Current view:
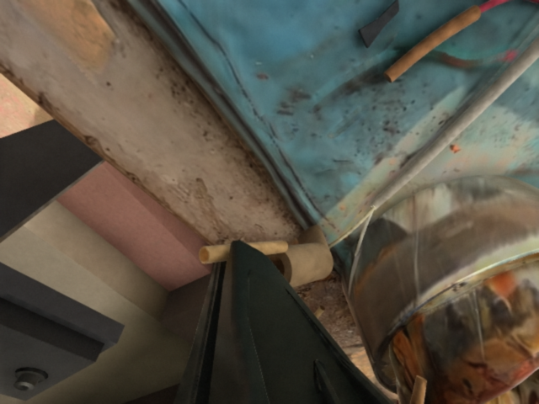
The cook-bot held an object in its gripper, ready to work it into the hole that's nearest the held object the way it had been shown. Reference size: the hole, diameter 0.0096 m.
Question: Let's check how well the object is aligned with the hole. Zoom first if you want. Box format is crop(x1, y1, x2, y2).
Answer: crop(220, 190, 350, 320)
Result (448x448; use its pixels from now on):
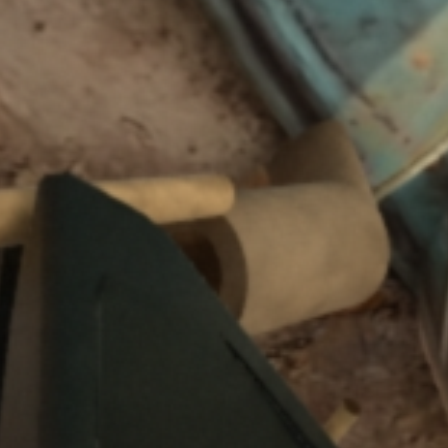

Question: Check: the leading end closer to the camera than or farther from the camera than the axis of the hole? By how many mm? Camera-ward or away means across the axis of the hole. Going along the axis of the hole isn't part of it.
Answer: 7.2 mm closer

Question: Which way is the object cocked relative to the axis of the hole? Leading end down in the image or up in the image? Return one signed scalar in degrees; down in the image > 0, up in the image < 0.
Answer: -1

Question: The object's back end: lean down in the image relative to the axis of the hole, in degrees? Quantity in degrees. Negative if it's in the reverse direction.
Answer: 1

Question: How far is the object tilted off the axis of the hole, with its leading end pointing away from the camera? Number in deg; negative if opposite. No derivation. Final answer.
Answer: 5

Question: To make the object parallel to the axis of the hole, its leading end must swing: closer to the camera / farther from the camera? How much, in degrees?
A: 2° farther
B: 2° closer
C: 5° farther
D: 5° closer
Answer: D

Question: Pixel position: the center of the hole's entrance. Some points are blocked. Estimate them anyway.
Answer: (190, 271)

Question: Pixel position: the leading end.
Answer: (217, 193)

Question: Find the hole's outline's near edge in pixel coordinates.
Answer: (221, 267)

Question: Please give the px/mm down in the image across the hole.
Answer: 9.1

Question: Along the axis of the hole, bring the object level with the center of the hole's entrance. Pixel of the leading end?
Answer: (226, 192)
